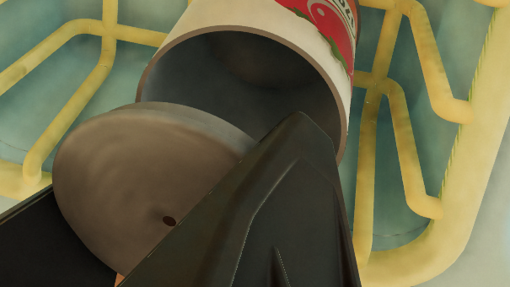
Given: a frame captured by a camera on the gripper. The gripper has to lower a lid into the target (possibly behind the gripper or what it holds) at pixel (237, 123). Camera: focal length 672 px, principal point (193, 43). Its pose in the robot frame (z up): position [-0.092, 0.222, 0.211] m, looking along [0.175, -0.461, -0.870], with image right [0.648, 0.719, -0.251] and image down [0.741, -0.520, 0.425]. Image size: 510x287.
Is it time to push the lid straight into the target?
Not yet. Tilt the lid's rear end 9 degrees nearer to the camera, pivoting on its leading end. Shift the lid 4.8 mm to the right and 3.7 mm nearer to the camera. Then push it straight in.
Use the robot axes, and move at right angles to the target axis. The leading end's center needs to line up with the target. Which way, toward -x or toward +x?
+x
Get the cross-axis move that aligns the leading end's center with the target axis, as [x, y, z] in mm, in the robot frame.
[2.2, 5.6, 0.0]
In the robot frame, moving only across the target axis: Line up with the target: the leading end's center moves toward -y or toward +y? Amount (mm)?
+y, 5.6 mm
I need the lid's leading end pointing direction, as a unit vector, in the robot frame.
[-0.07, 0.15, -0.99]
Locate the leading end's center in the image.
(183, 190)
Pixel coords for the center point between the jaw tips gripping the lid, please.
(195, 151)
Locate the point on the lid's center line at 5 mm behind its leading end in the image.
(174, 211)
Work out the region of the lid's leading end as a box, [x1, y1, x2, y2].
[80, 101, 296, 268]
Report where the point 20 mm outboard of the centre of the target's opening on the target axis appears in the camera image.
(215, 182)
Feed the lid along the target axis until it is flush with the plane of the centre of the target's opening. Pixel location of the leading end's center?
(210, 128)
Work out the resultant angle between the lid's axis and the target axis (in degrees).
10 degrees
